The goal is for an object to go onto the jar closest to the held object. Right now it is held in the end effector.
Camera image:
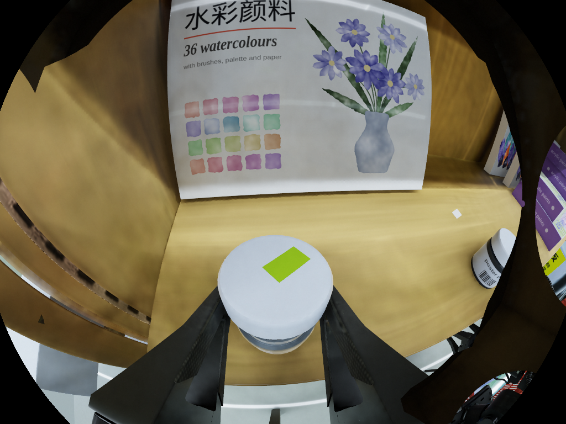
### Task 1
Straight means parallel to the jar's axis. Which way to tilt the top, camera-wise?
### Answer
Toward the camera.
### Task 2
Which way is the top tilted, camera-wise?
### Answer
Away from the camera.
